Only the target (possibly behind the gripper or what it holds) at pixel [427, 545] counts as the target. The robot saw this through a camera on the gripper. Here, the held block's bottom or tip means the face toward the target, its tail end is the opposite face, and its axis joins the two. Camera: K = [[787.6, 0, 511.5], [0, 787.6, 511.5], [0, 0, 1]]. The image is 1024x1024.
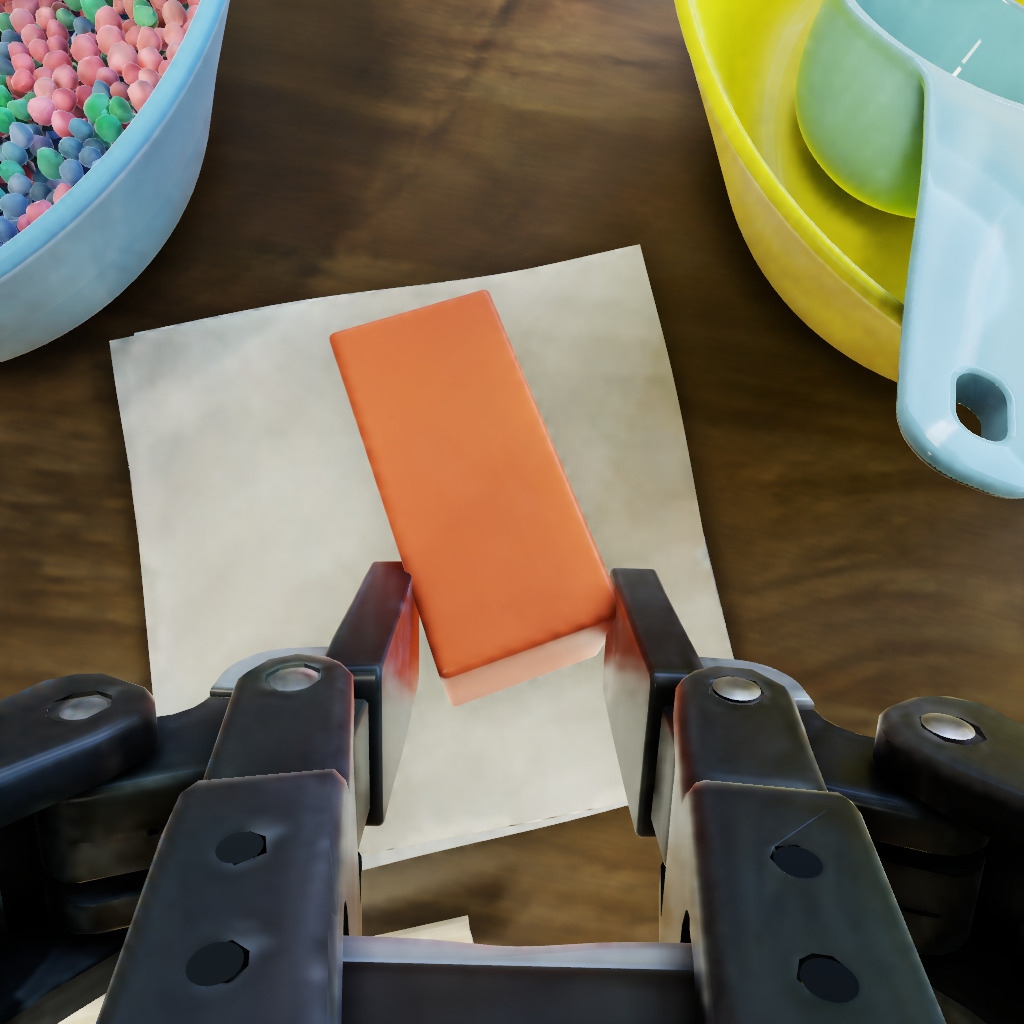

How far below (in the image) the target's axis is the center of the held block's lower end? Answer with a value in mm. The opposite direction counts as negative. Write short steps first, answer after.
Bottom at (472,531), target at (427,545)
Gap along the axis ≈ 22.1 mm
Pushed straight on, it lands at (474,549)
Its miss has a component of 3.1 px toward the bottom of the picture
Scale that way ≈ 4.53 px/mm
Offset = 3.1 / 4.53 = 0.7 mm
Answer: +0.7
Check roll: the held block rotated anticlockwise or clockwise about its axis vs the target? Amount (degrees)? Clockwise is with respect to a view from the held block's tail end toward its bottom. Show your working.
Across its bottom, its midline runs from (401,555) to (540,509)
Matched to the target, that would run from (398,544) to (544,519)
So it's rolled about 9° anticlockwise
Answer: 9° anticlockwise
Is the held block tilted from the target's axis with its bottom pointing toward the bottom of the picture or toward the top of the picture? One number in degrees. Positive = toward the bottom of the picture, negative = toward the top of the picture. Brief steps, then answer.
Bottom at (472,531)
30 mm back along its center line: (466,466)
If it were straight, that would be at (467,498)
The difference has a component of 32.7 px toward the top of the picture
At about 6.29 px/mm, that's 32.7 / 6.29 = 5.2 mm
Its tail end leans asin(5.2 / 30) = 10° that way, so its bottom points toward the bottom of the picture
Answer: +10
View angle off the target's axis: 10°
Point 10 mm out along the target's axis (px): (424,538)
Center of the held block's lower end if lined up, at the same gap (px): (418,528)
